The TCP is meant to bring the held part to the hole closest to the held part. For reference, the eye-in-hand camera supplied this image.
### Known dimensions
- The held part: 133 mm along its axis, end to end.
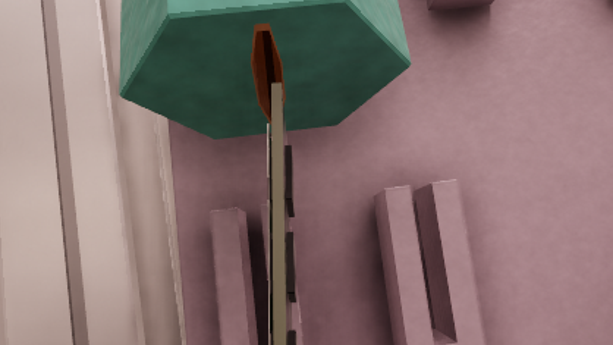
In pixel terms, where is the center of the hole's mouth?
[269, 82]
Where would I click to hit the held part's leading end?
[281, 123]
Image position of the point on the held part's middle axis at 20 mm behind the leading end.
[283, 238]
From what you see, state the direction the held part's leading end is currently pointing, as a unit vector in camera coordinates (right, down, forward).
[-0.06, -0.91, 0.42]
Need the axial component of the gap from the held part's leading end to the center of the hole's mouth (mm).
6.6
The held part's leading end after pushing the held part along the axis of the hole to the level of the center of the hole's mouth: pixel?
[277, 89]
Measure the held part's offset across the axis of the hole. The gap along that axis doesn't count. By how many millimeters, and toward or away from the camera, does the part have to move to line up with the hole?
3.1 mm toward the camera.
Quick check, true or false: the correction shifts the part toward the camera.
True
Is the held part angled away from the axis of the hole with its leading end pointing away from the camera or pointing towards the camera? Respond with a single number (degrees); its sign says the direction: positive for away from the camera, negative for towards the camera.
-2
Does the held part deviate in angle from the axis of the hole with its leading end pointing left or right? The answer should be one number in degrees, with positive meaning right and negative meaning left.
5
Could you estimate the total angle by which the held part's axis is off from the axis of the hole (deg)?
5
